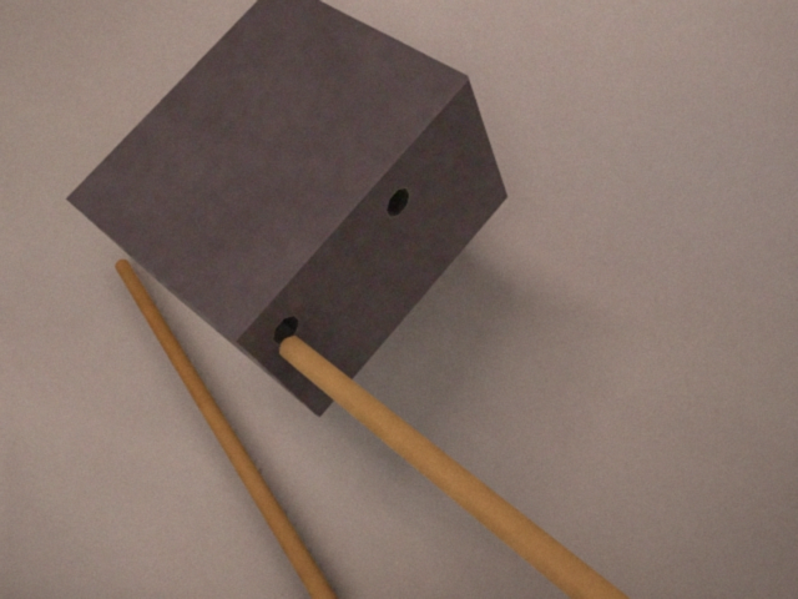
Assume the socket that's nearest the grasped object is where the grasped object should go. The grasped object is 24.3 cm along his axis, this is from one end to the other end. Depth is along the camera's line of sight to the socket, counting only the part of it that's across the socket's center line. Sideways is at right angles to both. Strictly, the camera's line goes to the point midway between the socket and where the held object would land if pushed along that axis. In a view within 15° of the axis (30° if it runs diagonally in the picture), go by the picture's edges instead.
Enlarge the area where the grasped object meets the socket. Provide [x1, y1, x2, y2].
[200, 270, 380, 450]
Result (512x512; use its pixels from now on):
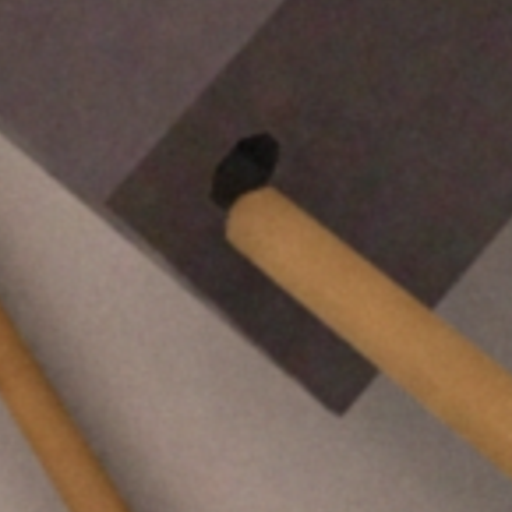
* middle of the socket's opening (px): (245, 171)
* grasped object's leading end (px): (243, 209)
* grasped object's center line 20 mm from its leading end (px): (454, 379)
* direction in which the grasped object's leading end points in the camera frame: [-0.72, -0.51, 0.47]
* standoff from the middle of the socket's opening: 1.4 mm
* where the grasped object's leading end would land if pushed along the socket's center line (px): (229, 197)
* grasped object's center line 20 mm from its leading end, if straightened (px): (452, 377)

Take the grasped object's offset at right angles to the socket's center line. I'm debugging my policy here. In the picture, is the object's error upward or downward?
Downward

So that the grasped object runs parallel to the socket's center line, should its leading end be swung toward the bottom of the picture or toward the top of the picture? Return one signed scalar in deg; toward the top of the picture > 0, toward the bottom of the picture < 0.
0

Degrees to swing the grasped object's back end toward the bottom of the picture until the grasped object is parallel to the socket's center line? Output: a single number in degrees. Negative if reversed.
0

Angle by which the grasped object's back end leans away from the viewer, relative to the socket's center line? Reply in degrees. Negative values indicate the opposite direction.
1
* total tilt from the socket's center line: 1 deg
